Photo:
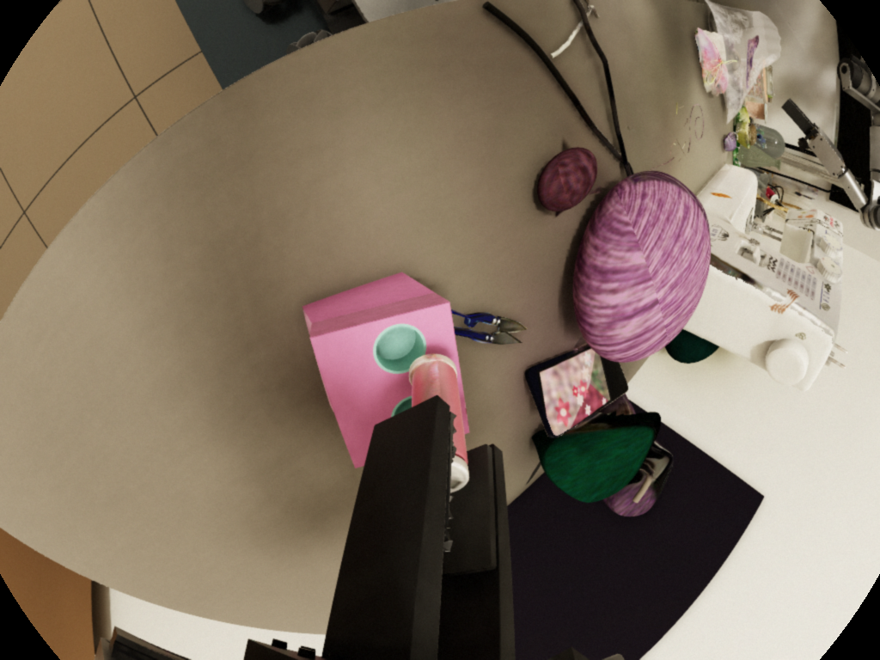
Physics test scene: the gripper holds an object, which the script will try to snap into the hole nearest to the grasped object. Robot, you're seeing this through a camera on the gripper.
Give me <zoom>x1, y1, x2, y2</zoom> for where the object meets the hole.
<zoom>340, 270, 510, 440</zoom>
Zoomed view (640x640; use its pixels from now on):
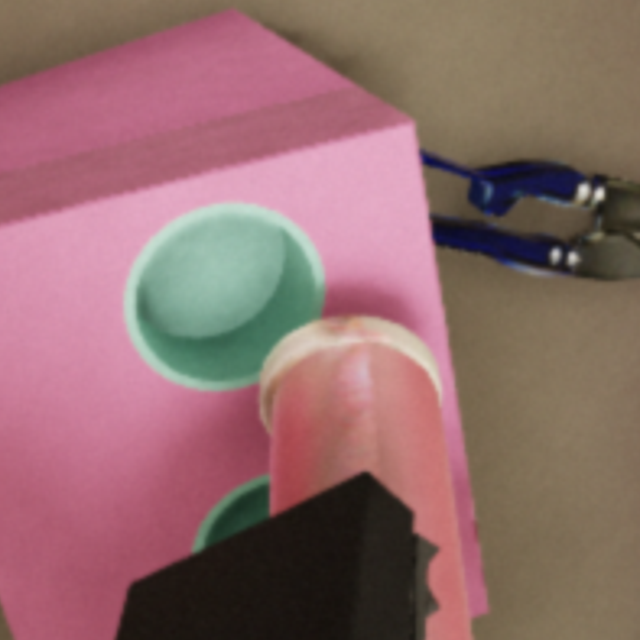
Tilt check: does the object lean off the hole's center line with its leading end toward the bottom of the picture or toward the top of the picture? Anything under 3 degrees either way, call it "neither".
Up
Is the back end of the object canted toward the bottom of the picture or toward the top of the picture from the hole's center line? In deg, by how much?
Down, 15 degrees
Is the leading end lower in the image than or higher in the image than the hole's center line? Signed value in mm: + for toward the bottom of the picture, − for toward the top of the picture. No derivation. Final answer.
6.4
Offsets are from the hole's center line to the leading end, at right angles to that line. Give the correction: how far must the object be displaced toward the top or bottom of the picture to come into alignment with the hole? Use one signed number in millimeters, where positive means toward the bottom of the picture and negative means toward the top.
-6.4 mm
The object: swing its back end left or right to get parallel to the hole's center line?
Right
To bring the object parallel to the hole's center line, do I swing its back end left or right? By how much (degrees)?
Right, 15 degrees
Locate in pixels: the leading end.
[349, 381]
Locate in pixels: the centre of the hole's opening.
[226, 299]
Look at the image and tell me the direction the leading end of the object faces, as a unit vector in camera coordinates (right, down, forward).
[-0.05, -0.53, 0.84]
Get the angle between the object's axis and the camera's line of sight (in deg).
39 degrees
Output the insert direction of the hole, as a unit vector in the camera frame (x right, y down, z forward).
[-0.31, -0.28, 0.91]
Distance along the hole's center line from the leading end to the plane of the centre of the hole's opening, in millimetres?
15.2 mm
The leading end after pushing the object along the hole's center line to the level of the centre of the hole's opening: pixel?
[314, 336]
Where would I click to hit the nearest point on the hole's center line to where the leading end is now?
[253, 343]
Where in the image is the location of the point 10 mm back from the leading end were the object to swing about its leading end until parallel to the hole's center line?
[376, 416]
